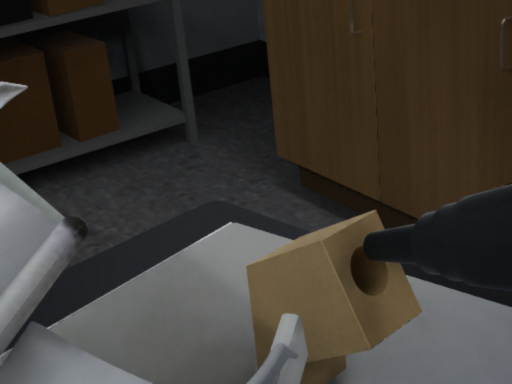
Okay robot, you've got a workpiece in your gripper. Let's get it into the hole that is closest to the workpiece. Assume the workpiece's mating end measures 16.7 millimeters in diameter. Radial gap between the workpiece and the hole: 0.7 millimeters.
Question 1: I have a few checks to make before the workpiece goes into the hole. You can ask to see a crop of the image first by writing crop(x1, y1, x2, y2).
crop(242, 90, 512, 360)
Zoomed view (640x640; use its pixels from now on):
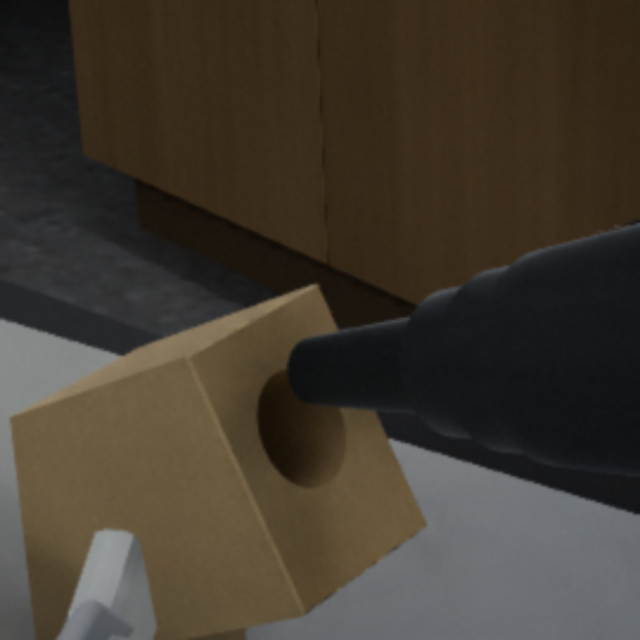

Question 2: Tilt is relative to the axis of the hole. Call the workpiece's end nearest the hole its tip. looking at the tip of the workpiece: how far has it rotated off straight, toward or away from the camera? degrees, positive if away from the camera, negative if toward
+9°

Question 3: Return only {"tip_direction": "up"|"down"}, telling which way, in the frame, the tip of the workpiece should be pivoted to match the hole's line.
{"tip_direction": "down"}

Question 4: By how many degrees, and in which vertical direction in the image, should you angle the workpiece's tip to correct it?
9° down

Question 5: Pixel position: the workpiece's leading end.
(314, 371)

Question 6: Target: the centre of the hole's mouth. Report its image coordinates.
(302, 427)

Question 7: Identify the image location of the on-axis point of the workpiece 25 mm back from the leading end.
(431, 364)

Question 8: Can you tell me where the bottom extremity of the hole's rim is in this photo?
(321, 486)

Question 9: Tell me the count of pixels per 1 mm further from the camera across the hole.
4.7

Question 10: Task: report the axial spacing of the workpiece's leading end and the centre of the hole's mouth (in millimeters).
6.9

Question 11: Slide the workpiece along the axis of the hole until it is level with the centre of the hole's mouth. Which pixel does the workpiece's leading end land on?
(281, 381)

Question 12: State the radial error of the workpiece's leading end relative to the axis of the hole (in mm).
7.5
